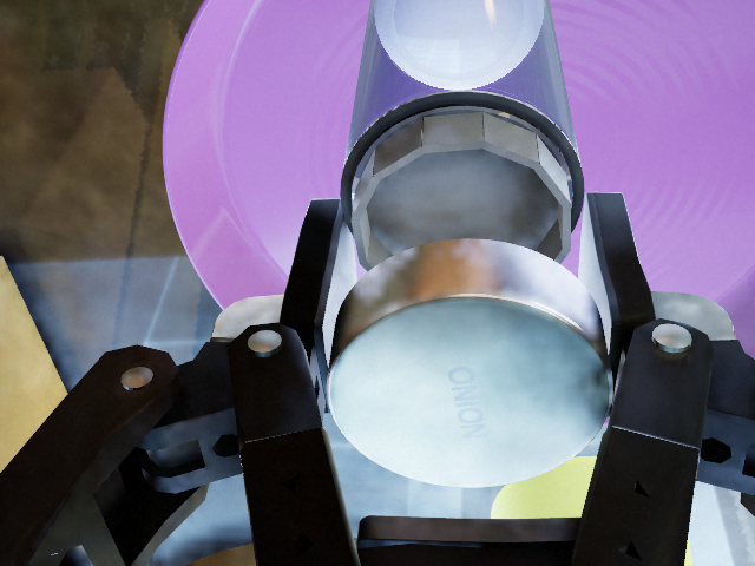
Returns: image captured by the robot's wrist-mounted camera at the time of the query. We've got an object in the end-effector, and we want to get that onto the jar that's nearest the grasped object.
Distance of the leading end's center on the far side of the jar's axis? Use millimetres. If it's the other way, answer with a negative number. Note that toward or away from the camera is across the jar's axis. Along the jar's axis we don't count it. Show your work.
Leading end at [466, 344], jar at [461, 234]
Gap along the axis ≈ 16.6 mm
Pushed straight on, it lands at [465, 277]
Its miss has a component of 42.8 px further from the camera
Scale that way ≈ 4.46 px/mm
Offset = 42.8 / 4.46 = 9.6 mm
Answer: 9.6
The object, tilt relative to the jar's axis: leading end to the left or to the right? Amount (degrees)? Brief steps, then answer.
Leading end at [466, 344]
10 mm back along its center line: [467, 389]
If it were straight, that would be at [467, 390]
The difference has a component of 0.1 px to the right
At about 6.52 px/mm, that's 0.1 / 6.52 = 0.0 mm
Its rear end leans asin(0.0 / 10) = 0° that way
Answer: 0°
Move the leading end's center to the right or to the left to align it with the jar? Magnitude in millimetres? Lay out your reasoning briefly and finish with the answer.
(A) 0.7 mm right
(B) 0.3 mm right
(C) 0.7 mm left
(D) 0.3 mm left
Leading end at [466, 344], jar at [461, 234]
Gap along the axis ≈ 16.6 mm
Pushed straight on, it lands at [465, 277]
Its miss has a component of 4.2 px to the right
Scale that way ≈ 5.81 px/mm
Offset = 4.2 / 5.81 = 0.7 mm
Answer: C
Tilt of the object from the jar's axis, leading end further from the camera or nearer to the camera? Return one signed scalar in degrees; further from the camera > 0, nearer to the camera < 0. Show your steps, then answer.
If it were straight, the object would be seen about 45° from end-on
It's seen about 44° from end-on
Its rear end leans 45 - 44 = 1° nearer to the camera, so its leading end points further from the camera
Answer: 1
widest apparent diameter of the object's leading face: 269 px
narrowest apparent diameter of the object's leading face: 194 px
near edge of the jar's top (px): [459, 140]
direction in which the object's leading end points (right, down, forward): [0.06, -0.64, 0.77]
